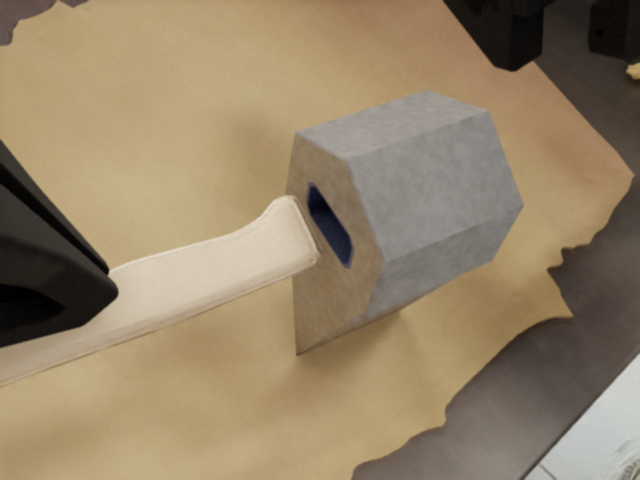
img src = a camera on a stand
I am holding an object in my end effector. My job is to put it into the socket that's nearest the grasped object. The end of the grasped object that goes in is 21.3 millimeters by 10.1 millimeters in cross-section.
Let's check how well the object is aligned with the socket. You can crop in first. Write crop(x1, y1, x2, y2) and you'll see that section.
crop(90, 10, 470, 390)
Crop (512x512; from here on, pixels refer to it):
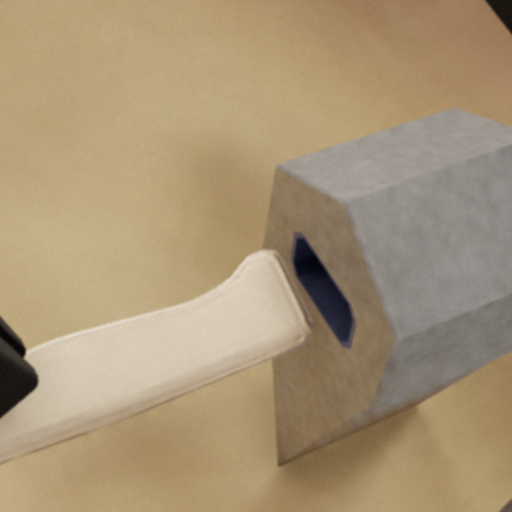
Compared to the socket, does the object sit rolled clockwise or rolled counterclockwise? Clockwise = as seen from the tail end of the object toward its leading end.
Clockwise
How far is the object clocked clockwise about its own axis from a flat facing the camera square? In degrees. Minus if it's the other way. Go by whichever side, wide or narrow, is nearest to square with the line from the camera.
-14
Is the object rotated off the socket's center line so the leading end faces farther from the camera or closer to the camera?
Closer
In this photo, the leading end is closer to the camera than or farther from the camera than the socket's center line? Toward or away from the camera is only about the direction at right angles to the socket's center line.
Farther
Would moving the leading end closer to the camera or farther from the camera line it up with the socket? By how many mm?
Closer, 2 mm
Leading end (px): (295, 294)
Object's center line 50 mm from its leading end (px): (67, 380)
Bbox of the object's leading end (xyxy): [274, 247, 316, 340]
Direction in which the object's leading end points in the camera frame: [0.89, -0.34, 0.31]
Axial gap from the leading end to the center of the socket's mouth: 5 mm
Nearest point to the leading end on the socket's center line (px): (299, 298)
